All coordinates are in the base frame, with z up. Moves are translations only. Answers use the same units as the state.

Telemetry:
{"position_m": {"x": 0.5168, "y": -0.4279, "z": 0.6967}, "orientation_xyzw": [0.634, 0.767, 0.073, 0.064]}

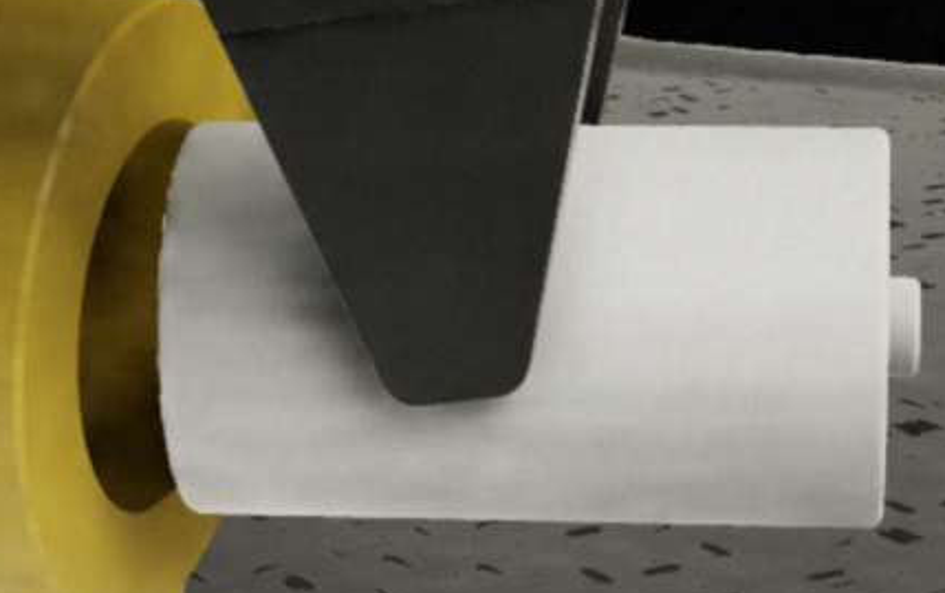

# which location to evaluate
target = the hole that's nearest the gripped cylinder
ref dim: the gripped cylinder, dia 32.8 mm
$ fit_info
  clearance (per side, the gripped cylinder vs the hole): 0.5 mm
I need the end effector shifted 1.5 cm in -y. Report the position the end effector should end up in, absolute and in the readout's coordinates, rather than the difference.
{"x": 0.5168, "y": -0.4429, "z": 0.6967}

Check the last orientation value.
[0.634, 0.767, 0.073, 0.064]
